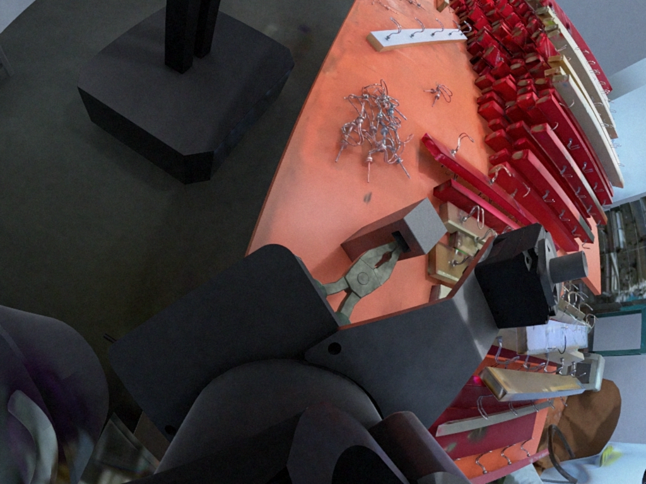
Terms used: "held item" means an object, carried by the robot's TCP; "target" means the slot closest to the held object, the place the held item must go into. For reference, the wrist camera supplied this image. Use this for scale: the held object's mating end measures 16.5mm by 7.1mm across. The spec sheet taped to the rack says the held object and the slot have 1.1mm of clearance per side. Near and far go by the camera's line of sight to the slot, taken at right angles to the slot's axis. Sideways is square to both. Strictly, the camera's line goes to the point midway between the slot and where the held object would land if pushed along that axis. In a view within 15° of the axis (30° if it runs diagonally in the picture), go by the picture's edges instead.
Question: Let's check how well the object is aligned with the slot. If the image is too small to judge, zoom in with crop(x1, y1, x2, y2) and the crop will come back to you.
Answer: crop(340, 200, 440, 300)
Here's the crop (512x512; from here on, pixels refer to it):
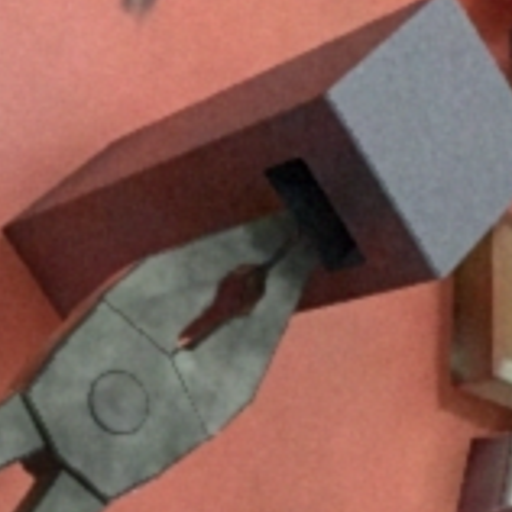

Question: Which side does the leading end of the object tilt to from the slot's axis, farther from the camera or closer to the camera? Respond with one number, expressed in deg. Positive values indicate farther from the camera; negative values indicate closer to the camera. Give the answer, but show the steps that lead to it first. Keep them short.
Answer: Leading end at (296, 234)
50 mm back along its center line: (69, 436)
If it were straight, that would be at (70, 440)
The difference has a component of 1.5 px closer to the camera
At about 3.35 px/mm, that's 1.5 / 3.35 = 0.4 mm
Its back end leans asin(0.4 / 50) = 0° that way
Answer: 0

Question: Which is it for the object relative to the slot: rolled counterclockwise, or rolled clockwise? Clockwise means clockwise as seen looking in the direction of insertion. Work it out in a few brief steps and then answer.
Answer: Across its leading end, its midline runs from (278, 210) to (314, 258)
Matched to the slot, that would run from (280, 209) to (312, 259)
So it's rolled about 8° counterclockwise
Answer: Counterclockwise

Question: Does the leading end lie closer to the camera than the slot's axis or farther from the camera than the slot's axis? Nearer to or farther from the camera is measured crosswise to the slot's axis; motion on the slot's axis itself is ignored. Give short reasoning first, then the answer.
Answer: Leading end at (296, 234), slot at (315, 216)
Gap along the axis ≈ 0.7 mm
Pushed straight in, it lands at (299, 232)
Its miss has a component of 22.4 px farther from the camera
Scale that way ≈ 4.2 px/mm
Offset = 22.4 / 4.2 = 5.3 mm
Answer: Farther
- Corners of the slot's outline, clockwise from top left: (261, 170), (301, 155), (368, 263), (327, 274)
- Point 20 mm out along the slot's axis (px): (231, 293)
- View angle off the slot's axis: 51 deg
